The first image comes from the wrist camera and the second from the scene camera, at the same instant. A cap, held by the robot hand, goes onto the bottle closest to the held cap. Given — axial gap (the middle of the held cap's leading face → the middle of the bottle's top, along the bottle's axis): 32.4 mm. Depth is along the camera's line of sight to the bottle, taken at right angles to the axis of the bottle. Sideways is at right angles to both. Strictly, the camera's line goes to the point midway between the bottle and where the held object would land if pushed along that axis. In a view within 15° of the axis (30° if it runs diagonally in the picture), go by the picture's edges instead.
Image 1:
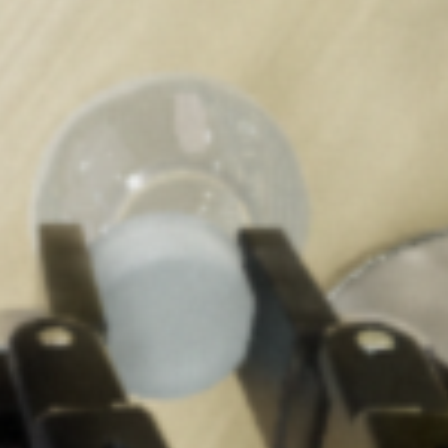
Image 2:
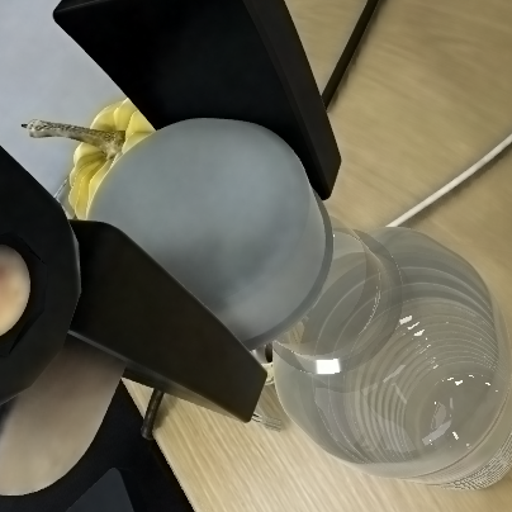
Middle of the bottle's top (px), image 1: (181, 240)
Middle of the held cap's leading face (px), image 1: (158, 293)
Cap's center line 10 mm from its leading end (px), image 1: (167, 324)
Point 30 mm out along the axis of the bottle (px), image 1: (195, 265)
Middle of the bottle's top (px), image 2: (318, 290)
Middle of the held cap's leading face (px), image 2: (220, 250)
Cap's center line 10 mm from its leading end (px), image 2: (191, 211)
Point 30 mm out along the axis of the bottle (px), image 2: (219, 218)
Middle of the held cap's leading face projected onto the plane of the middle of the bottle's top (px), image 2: (329, 324)
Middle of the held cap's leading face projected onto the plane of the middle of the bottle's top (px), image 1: (148, 261)

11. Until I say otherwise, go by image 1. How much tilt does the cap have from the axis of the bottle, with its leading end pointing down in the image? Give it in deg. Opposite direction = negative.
-18

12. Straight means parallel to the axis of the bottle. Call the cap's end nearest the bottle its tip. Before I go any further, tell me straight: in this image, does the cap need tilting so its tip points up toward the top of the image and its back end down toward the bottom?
No

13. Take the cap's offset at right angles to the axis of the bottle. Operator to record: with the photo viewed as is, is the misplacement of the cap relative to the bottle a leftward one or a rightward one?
Leftward

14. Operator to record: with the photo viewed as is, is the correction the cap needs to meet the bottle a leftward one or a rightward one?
Rightward

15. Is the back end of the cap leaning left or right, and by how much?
Right, 6°

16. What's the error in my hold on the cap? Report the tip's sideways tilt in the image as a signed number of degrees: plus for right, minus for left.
-6°

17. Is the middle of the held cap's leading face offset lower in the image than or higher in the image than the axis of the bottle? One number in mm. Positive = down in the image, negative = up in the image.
+4.2

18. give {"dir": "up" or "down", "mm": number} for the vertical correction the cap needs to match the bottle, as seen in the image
{"dir": "up", "mm": 4.2}

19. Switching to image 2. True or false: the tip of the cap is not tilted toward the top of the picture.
True

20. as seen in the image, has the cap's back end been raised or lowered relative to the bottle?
it's been raised.
